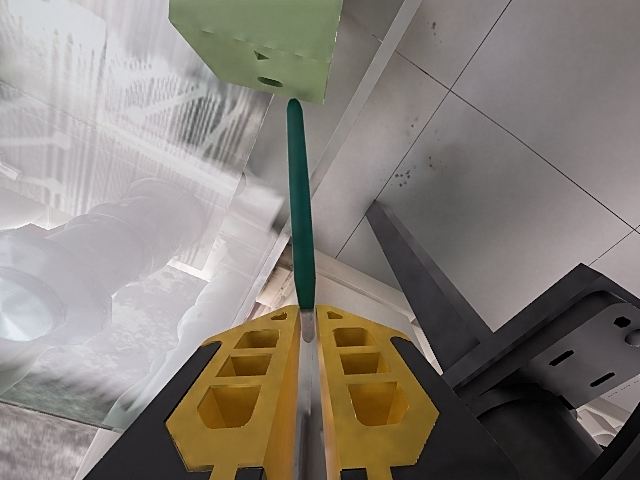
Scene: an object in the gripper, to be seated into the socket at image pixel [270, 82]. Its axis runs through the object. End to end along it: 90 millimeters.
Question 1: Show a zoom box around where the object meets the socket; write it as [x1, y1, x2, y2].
[220, 60, 360, 200]
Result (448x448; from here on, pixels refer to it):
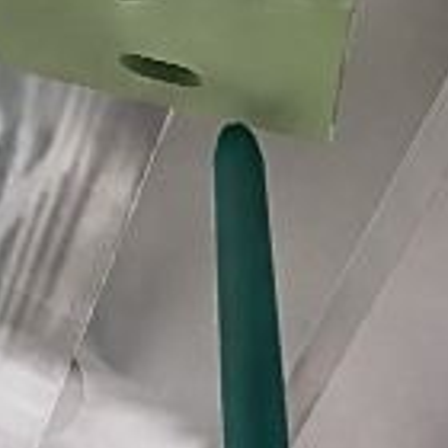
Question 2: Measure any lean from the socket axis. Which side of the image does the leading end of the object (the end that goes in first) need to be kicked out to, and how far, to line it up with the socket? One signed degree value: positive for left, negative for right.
-14°
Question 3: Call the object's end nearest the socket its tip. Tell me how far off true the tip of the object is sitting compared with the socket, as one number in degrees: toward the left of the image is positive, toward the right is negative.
14°
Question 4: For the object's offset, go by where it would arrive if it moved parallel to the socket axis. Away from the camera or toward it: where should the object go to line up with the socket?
Toward it
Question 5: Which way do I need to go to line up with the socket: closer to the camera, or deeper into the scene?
Closer to the camera.
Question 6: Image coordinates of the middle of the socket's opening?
[161, 71]
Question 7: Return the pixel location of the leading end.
[235, 126]
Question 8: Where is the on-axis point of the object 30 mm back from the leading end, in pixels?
[255, 429]
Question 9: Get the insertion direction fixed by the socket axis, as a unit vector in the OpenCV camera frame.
[0.20, -0.96, -0.21]
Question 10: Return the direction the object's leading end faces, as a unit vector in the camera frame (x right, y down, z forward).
[-0.05, -0.97, -0.24]
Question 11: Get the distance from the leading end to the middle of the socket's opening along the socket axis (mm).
1.9 mm
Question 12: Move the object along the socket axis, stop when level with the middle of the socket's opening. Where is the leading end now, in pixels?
[239, 105]
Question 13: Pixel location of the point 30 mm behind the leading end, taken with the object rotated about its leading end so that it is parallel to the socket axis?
[187, 424]
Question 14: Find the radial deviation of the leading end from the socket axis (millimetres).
8.2 mm
